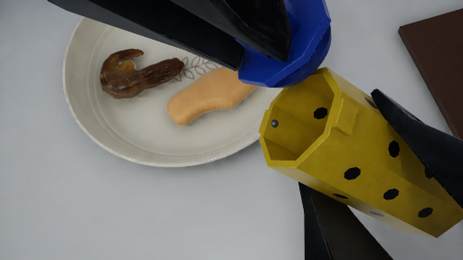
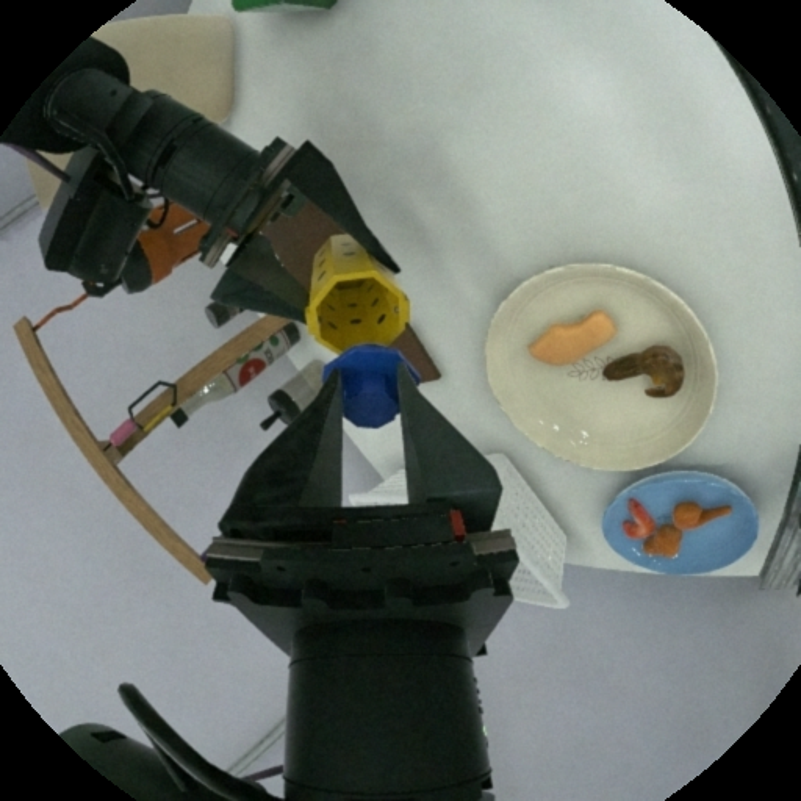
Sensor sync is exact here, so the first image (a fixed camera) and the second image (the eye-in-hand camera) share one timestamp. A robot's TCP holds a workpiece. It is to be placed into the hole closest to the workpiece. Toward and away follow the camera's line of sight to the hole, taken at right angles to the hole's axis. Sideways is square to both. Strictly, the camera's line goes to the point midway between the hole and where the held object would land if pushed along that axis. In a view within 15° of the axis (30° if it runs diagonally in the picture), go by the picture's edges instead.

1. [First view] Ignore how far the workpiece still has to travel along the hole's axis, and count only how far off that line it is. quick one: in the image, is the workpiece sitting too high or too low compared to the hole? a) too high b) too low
a
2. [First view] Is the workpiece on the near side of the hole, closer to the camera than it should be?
No
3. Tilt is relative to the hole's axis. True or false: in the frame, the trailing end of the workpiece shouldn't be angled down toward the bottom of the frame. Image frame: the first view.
False
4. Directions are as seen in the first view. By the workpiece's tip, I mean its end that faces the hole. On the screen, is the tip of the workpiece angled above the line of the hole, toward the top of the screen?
No
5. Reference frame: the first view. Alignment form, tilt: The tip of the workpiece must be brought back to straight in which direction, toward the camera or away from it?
The tip must be brought back 4.3° toward the camera.
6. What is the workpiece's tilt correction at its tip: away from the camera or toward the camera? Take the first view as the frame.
The tip needs 4.3° toward the camera.
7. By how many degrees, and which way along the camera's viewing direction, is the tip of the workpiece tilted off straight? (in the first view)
4.3° away from the camera
